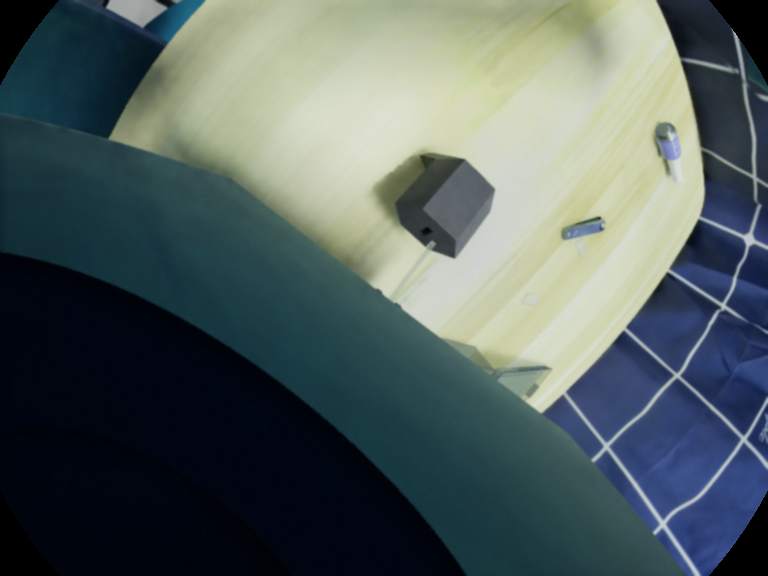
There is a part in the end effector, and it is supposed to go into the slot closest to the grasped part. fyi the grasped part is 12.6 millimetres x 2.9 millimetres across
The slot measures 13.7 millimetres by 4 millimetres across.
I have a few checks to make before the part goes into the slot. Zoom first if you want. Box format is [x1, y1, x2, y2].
[360, 200, 490, 330]
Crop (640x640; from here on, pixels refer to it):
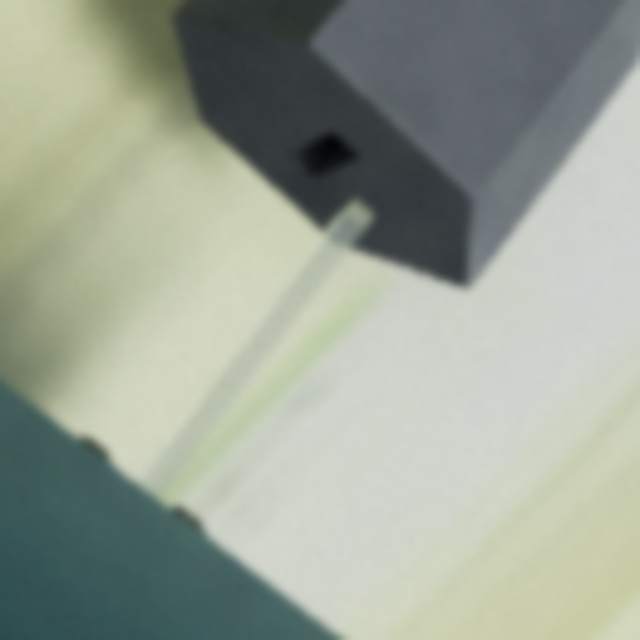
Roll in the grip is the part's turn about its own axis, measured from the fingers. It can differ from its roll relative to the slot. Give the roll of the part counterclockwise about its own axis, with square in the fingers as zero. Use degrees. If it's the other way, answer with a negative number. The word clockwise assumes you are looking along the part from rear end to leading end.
9
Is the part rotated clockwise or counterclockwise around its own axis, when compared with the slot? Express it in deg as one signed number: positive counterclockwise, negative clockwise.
11
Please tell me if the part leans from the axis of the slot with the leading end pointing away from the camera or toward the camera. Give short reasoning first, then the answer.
If it were straight, the part would be seen about 70° from end-on
It's seen about 78° from end-on
Its rear end leans 78 - 70 = 8° away from the camera, so its leading end points toward the camera
Final answer: toward
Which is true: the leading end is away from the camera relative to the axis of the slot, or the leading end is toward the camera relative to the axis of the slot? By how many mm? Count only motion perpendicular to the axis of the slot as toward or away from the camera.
0.0 mm
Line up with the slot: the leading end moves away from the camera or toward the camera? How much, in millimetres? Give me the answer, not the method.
0.0 mm
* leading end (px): (358, 213)
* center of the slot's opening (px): (323, 155)
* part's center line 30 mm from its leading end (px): (190, 435)
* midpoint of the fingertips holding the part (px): (75, 564)
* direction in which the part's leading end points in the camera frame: [0.61, -0.79, 0.00]
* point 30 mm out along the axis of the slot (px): (151, 366)
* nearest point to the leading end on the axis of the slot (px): (308, 173)
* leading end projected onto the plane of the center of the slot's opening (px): (372, 195)
